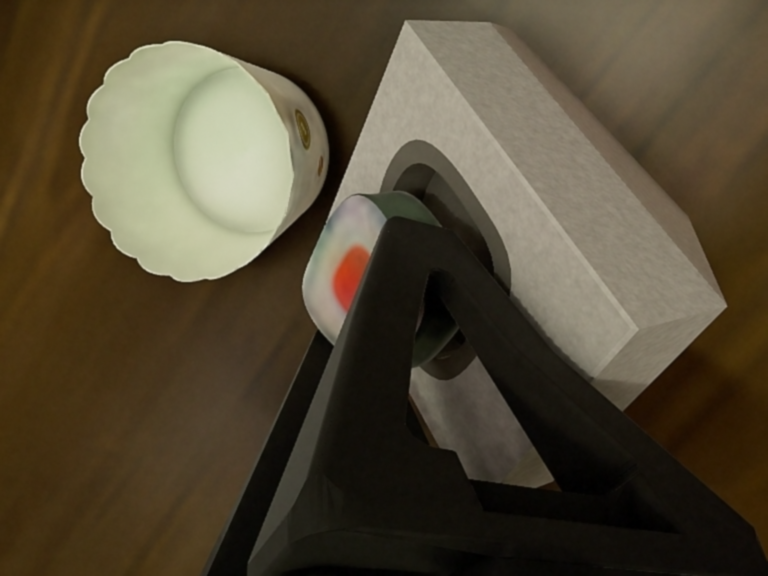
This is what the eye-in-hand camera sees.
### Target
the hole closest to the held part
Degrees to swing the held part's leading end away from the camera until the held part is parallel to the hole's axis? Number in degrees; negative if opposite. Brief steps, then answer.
If it were straight, the held part would be seen about 57° from end-on
It's seen about 48° from end-on
Its rear end leans 57 - 48 = 9° towards the camera, so its leading end points away from the camera
Final answer: -9

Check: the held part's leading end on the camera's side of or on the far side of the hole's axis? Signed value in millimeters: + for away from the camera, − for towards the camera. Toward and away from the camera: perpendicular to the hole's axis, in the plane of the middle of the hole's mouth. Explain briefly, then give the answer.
Leading end at [408, 280], hole at [428, 263]
Gap along the axis ≈ 3.8 mm
Pushed straight in, it lands at [423, 277]
Its miss has a component of 8.0 px away from the camera
Scale that way ≈ 2.68 px/mm
Offset = 8.0 / 2.68 = 3.0 mm
Final answer: +3.0

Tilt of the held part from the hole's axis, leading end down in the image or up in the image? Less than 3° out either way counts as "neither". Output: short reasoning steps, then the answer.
Leading end at [408, 280]
10 mm back along its center line: [372, 286]
If it were straight, that would be at [368, 287]
The difference has a component of 0.8 px up in the image
At about 4.91 px/mm, that's 0.8 / 4.91 = 0.2 mm
Its rear end leans asin(0.2 / 10) = 1° that way, so its leading end points down in the image
Final answer: neither

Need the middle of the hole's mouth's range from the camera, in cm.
17.1 cm

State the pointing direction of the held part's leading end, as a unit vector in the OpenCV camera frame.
[0.75, -0.12, 0.65]

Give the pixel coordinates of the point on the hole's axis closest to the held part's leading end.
[414, 265]
